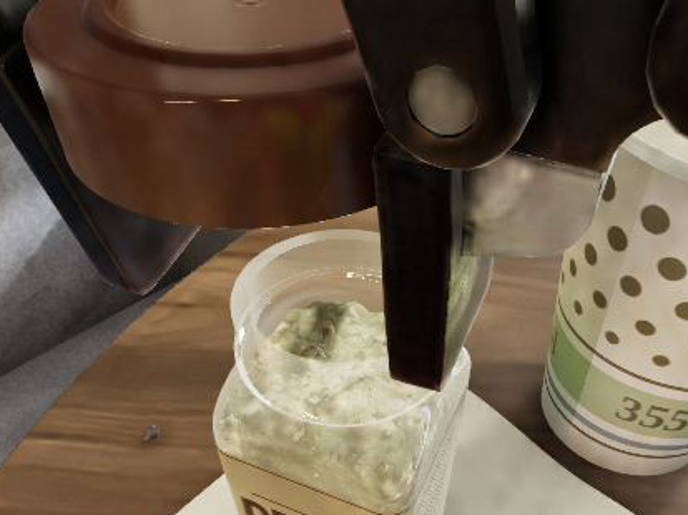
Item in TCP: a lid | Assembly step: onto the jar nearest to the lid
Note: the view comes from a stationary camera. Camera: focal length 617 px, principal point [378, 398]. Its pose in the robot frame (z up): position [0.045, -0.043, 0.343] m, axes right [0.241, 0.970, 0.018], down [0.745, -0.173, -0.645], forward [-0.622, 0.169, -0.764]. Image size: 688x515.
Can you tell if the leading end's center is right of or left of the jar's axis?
Left
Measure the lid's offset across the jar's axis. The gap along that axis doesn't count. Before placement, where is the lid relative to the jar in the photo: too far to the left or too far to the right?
It's too far to the left.
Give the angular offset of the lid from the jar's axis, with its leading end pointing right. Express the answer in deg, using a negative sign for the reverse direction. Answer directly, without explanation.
0
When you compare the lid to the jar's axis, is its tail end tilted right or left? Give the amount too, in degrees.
0°
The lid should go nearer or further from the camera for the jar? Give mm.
Further, 7.5 mm.
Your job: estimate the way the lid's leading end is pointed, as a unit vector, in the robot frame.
[0.00, 0.00, -1.00]
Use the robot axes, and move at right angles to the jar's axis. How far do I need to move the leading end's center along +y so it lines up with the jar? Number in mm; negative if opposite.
9.8
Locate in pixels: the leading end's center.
[265, 120]
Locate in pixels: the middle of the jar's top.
[343, 294]
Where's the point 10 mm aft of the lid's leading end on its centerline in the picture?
[253, 27]
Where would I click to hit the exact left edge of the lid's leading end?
[69, 128]
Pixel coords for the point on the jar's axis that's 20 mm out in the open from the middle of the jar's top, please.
[339, 187]
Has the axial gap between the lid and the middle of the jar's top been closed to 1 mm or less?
No
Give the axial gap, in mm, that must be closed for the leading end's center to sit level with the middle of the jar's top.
33.6 mm
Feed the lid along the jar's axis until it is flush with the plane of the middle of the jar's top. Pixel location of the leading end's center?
[291, 328]
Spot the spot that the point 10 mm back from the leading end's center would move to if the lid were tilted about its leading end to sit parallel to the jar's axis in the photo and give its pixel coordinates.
[253, 27]
